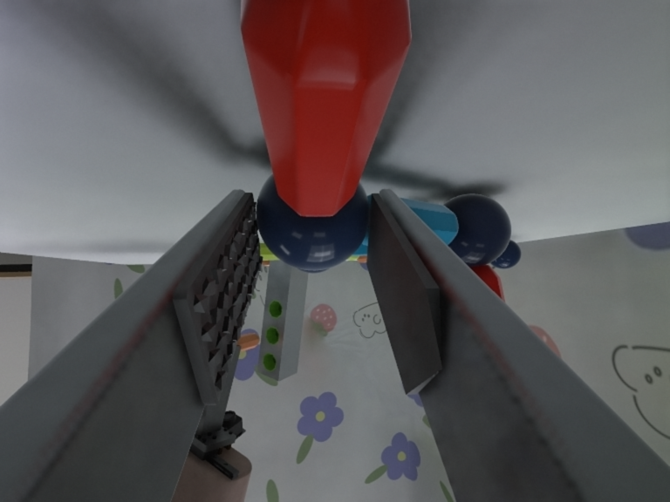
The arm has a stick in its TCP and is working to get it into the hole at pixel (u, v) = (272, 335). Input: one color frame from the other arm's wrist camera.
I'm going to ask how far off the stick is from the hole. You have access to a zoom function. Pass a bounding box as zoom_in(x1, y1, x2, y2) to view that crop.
zoom_in(200, 300, 300, 400)
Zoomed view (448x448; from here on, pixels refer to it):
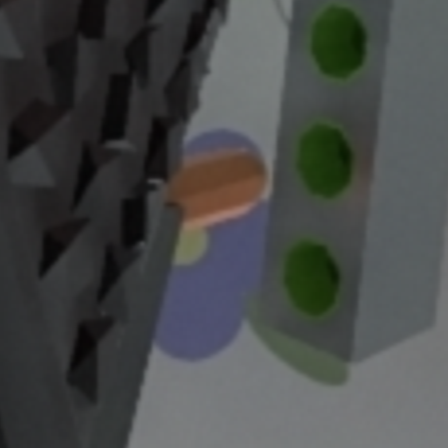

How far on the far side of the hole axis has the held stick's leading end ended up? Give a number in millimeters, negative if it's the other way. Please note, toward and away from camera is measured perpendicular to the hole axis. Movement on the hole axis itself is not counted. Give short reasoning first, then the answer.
Leading end at (254, 175), hole at (324, 160)
Gap along the axis ≈ 13.9 mm
Pushed straight in, it lands at (290, 166)
Its miss has a component of 34.9 px farther from the camera
Scale that way ≈ 2.57 px/mm
Offset = 34.9 / 2.57 = 13.6 mm
So: +13.6

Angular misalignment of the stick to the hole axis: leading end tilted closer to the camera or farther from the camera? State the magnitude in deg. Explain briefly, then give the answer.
If it were straight, the stick would be seen about 47° from end-on
It's seen about 47° from end-on
Its back end leans 47 - 47 = 0°
So: 0°

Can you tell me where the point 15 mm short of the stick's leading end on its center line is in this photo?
(212, 186)

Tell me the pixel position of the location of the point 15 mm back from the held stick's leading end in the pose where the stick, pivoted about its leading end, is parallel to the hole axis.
(213, 186)
